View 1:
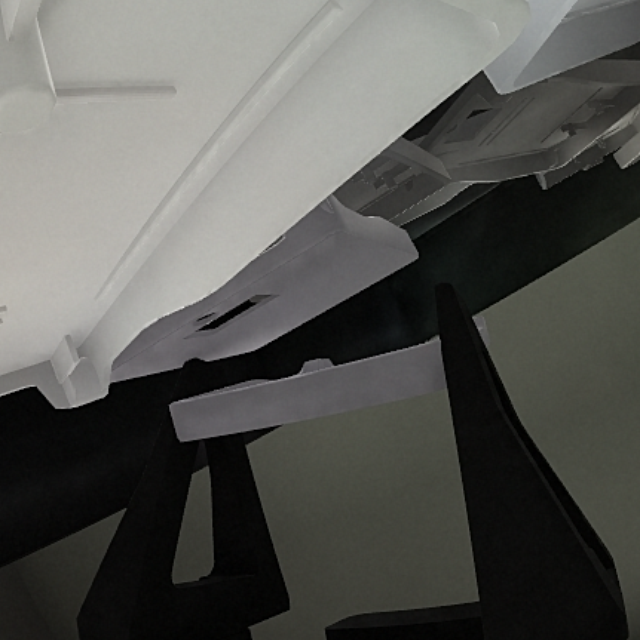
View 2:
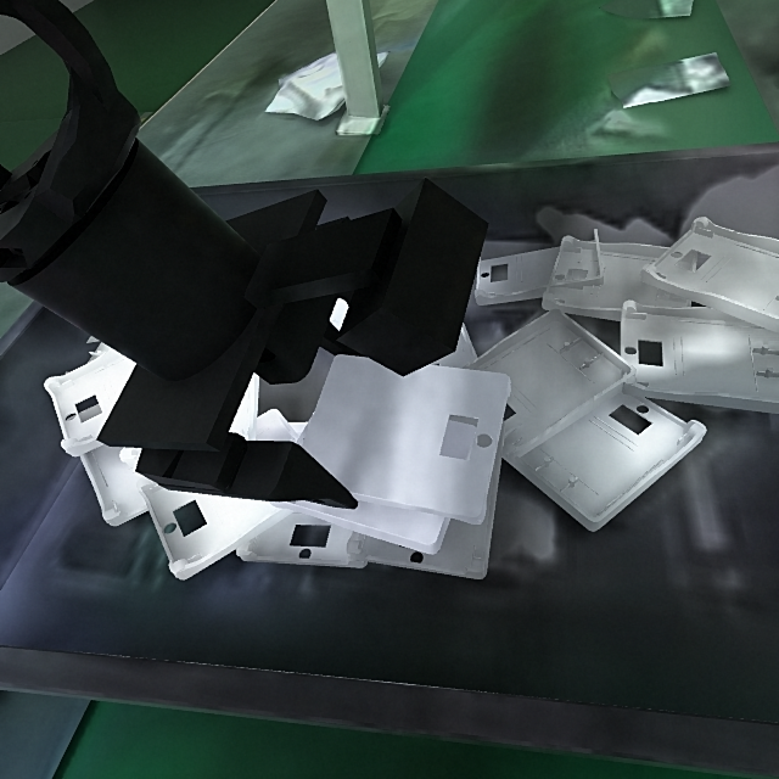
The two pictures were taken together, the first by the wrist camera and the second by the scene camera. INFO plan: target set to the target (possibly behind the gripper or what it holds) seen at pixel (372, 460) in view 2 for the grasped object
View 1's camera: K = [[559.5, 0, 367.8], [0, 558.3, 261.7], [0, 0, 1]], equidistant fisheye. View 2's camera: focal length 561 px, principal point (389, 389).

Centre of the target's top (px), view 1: (282, 311)
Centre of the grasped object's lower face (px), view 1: (351, 353)
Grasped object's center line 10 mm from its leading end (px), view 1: (360, 387)
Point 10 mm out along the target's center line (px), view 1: (299, 346)
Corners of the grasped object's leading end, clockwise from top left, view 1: (161, 403), (308, 361), (484, 314), (436, 337)
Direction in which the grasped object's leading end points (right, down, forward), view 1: [-0.26, -0.96, 0.12]
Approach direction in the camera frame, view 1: [-0.47, -0.87, 0.16]
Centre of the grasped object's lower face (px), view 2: (404, 436)
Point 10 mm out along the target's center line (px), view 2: (369, 448)
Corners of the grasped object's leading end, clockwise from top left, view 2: (341, 363), (512, 384), (483, 527), (296, 487)
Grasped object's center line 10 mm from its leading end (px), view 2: (399, 426)
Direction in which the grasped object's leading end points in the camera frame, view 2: [0.24, 0.48, 0.84]
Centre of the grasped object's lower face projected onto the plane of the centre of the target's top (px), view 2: (409, 457)
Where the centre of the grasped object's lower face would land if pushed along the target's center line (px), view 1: (323, 299)
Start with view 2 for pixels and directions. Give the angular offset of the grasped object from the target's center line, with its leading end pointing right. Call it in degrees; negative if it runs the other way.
8
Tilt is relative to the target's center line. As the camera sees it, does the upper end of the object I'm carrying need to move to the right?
Yes
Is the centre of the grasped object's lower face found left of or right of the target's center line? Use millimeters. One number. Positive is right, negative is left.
17.3
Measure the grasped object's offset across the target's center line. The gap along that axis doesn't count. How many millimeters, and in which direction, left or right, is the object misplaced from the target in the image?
17.3 mm, right
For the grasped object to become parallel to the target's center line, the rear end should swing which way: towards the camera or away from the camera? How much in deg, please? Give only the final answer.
Away, 10 deg
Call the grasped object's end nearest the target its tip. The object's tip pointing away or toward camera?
away
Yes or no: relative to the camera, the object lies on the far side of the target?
No
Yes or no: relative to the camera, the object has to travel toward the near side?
No
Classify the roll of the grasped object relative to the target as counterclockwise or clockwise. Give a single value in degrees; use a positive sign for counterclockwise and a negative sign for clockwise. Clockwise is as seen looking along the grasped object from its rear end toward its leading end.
3
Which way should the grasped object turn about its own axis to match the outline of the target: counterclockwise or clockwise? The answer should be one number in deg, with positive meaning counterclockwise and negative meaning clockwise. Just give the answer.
-3
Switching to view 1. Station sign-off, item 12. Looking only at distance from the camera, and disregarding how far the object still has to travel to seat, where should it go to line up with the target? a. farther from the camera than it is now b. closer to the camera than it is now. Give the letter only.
b
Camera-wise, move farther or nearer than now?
Nearer
